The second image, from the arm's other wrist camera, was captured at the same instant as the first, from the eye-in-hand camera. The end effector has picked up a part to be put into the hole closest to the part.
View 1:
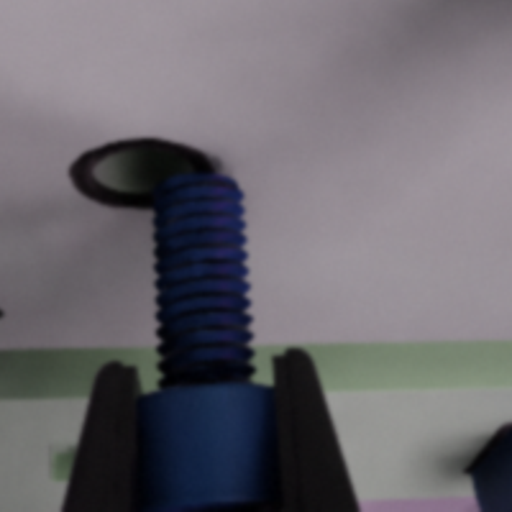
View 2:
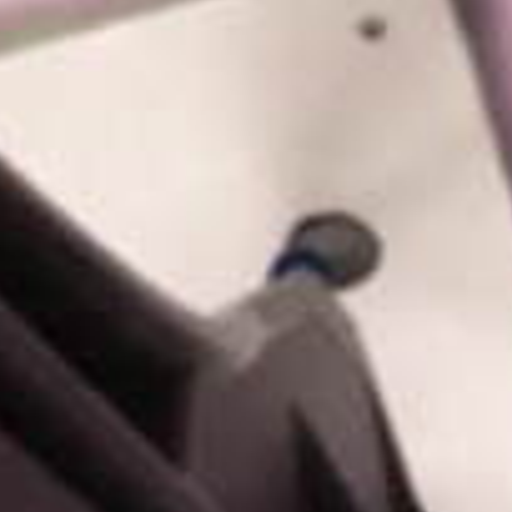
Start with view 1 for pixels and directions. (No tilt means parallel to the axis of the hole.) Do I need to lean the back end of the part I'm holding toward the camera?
Yes.
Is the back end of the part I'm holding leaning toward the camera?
No.
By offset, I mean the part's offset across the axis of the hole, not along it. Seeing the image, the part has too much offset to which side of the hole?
The right
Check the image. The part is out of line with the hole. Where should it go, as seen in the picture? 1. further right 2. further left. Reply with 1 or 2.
2
